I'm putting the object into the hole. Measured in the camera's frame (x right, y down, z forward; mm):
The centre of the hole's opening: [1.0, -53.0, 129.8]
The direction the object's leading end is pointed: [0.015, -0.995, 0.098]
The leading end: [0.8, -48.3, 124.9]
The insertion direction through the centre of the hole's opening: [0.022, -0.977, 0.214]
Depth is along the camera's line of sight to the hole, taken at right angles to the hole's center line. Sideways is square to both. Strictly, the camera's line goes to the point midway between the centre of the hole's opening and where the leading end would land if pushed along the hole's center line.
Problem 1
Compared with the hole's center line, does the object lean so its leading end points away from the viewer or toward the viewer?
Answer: Toward
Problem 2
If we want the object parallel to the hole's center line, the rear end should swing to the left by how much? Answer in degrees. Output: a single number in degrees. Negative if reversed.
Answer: 0
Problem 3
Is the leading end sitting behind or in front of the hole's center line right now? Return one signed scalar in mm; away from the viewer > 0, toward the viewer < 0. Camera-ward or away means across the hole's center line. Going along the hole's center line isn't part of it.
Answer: -4
